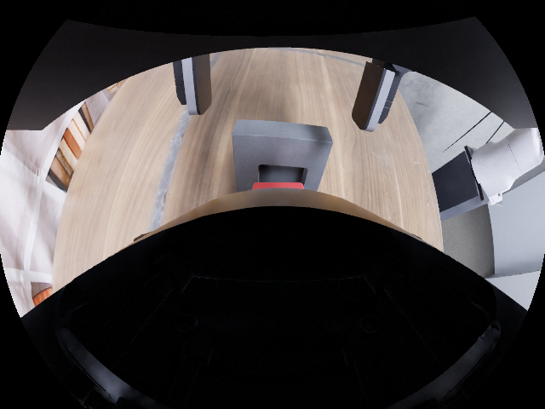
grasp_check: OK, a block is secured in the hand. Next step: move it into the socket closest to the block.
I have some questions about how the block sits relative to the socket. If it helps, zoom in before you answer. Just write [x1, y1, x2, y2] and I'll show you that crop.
[230, 140, 330, 240]
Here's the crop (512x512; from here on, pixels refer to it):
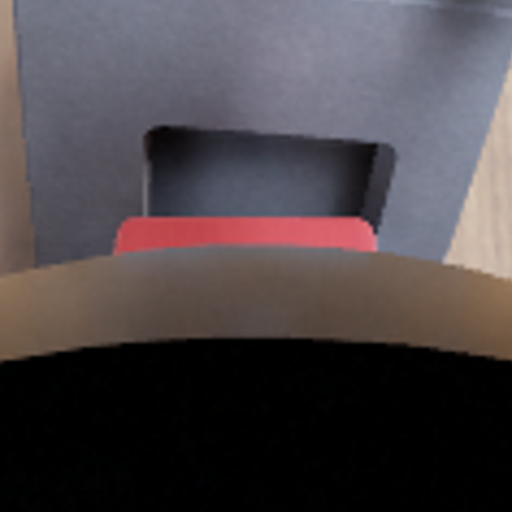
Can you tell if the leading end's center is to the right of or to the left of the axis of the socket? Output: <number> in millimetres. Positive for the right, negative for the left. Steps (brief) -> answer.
Leading end at (245, 302), socket at (261, 224)
Gap along the axis ≈ 19.8 mm
Pushed straight in, it lands at (246, 223)
Its miss has a component of 15.2 px to the left
Scale that way ≈ 5.26 px/mm
Offset = 15.2 / 5.26 = 2.9 mm
So: -2.9
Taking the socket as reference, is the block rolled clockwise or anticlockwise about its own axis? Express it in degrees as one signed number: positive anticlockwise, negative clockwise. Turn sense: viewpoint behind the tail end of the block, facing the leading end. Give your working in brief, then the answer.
Across its leading end, its midline runs from (130, 302) to (359, 303)
Matched to the socket, that would run from (130, 295) to (358, 310)
So it's rolled about 5° anticlockwise
So: 5
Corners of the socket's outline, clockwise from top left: (144, 124), (400, 144), (357, 308), (141, 294)
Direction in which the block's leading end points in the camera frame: [0.02, -0.71, 0.71]
